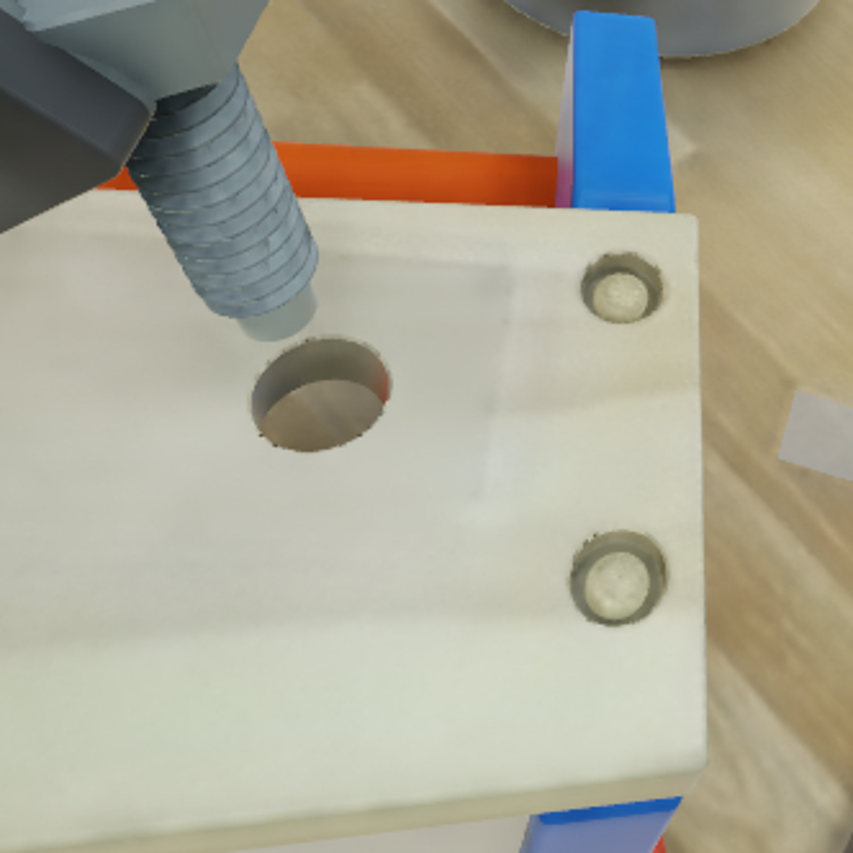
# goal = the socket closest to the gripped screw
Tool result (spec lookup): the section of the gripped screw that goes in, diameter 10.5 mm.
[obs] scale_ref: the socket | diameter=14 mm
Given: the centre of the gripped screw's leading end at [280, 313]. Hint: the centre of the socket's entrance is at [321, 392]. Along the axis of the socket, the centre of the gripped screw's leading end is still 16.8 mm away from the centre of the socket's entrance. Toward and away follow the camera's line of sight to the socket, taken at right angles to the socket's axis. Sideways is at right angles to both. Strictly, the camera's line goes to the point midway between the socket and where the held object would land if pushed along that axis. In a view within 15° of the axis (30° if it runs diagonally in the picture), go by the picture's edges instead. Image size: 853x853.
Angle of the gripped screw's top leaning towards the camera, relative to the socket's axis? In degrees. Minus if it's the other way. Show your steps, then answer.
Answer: Lower end at [280, 313]
30 mm back along its center line: [186, 124]
If it were straight, that would be at [263, 135]
The difference has a component of 23.7 px away from the camera
At about 8.76 px/mm, that's 23.7 / 8.76 = 2.7 mm
Its top leans asin(2.7 / 30) = 5° that way, so its lower end points towards the camera
Answer: -5
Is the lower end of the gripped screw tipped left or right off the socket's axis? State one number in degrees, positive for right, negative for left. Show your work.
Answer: Lower end at [280, 313]
30 mm back along its center line: [186, 124]
If it were straight, that would be at [263, 135]
The difference has a component of 77.6 px left
At about 13.27 px/mm, that's 77.6 / 13.27 = 5.8 mm
Its top leans asin(5.8 / 30) = 11° that way, so its lower end points right
Answer: 11
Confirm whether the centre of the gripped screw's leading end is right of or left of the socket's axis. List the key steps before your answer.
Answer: Lower end at [280, 313], socket at [321, 392]
Gap along the axis ≈ 16.8 mm
Pushed straight in, it lands at [287, 392]
Its miss has a component of 34.0 px left
Scale that way ≈ 10.18 px/mm
Offset = 34.0 / 10.18 = 3.3 mm
Answer: left
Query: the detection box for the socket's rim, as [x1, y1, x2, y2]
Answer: [250, 337, 389, 450]
